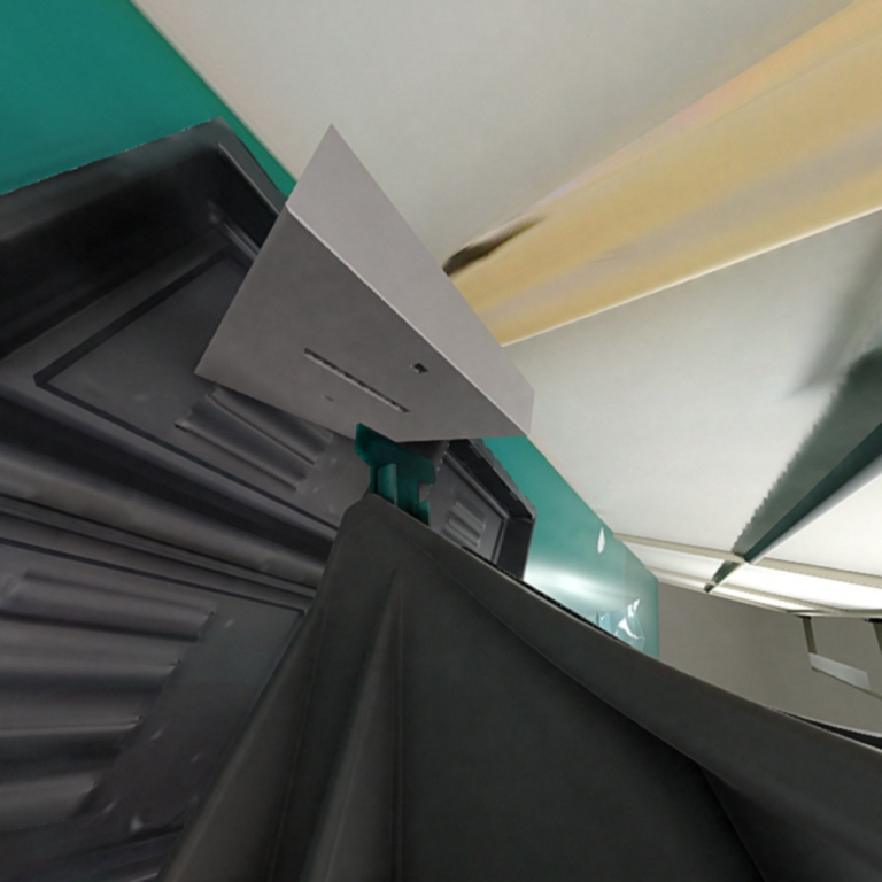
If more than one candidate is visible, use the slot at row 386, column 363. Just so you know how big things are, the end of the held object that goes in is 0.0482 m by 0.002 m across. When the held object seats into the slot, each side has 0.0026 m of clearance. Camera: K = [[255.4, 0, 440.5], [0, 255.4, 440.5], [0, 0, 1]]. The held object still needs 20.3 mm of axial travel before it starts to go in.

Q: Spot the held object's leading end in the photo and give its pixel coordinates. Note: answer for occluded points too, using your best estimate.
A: (400, 444)
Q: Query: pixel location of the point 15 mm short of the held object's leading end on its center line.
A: (401, 475)
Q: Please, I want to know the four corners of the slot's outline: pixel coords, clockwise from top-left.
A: (299, 352), (306, 347), (411, 411), (402, 412)
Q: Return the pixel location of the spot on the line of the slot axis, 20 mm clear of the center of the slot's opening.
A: (349, 428)
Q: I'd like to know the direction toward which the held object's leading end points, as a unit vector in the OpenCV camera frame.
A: [-0.10, -0.86, 0.49]
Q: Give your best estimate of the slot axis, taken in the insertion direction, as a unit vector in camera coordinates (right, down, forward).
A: [0.21, -0.94, 0.28]
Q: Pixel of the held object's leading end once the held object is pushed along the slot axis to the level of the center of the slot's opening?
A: (411, 404)
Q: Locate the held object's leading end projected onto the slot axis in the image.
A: (348, 428)
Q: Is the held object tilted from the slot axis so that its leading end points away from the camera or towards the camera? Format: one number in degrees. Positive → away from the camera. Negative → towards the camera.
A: 18
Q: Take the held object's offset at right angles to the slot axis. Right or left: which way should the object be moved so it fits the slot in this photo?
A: left
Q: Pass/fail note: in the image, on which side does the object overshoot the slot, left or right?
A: Right
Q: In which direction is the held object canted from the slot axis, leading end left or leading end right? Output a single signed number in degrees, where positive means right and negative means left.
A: -13
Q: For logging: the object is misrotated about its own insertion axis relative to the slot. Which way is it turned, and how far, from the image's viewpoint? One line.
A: clockwise 4 degrees
